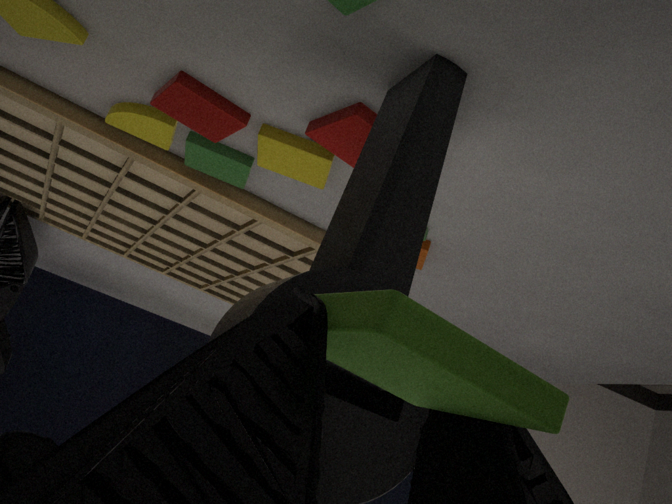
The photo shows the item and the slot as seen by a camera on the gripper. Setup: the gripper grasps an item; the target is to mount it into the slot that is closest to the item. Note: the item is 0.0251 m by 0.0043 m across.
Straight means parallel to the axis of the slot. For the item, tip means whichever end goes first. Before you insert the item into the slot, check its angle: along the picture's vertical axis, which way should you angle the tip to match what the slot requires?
Down

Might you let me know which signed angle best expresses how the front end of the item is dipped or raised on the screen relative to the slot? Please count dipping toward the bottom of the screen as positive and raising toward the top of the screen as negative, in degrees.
-3°

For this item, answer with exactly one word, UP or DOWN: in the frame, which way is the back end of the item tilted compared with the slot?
DOWN

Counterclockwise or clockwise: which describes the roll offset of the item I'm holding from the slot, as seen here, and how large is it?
Clockwise, 3°.

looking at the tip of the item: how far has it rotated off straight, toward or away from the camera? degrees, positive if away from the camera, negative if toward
-5°

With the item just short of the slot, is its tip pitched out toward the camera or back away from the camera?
Out toward the camera

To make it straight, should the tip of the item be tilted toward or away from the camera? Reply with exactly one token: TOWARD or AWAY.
AWAY

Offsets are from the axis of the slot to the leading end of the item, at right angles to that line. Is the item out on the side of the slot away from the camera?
No

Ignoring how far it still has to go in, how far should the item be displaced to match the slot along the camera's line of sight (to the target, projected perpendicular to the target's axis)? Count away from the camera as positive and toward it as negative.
+16.8 mm

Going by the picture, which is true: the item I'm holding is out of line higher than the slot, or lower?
higher

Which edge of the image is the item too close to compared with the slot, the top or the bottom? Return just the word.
top

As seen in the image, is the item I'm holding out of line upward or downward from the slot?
upward
